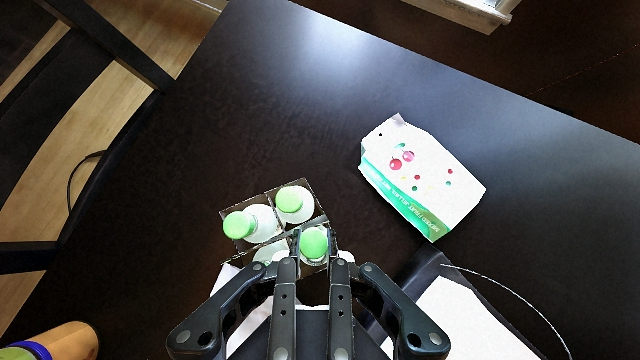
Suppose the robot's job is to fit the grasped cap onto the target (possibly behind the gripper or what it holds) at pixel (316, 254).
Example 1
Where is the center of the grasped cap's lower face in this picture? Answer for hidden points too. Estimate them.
[313, 241]

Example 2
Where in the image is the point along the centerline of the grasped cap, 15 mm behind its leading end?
[313, 243]

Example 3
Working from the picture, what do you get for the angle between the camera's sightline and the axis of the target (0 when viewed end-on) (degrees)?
10°

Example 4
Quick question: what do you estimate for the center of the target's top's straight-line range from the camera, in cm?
19.9 cm

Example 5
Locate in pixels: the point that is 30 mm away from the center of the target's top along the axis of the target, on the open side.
[316, 261]

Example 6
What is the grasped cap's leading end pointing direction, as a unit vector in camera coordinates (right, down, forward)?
[-0.03, 0.20, 0.98]

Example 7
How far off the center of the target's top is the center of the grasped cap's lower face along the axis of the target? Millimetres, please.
Hard to tell when looking along the axis: roughly 0 to 15 mm. A side view would settle it.

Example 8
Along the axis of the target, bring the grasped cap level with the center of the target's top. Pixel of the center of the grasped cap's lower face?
[313, 241]

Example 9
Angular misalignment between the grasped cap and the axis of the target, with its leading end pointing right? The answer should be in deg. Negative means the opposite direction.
0

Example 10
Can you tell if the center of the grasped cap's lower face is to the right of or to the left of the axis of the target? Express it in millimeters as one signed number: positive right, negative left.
-2.2

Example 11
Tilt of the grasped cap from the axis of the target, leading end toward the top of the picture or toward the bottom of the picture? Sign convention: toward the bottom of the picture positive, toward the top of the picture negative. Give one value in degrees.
+1

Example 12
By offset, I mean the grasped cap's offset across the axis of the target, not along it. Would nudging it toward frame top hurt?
Yes

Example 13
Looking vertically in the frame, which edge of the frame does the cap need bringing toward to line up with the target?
The bottom edge
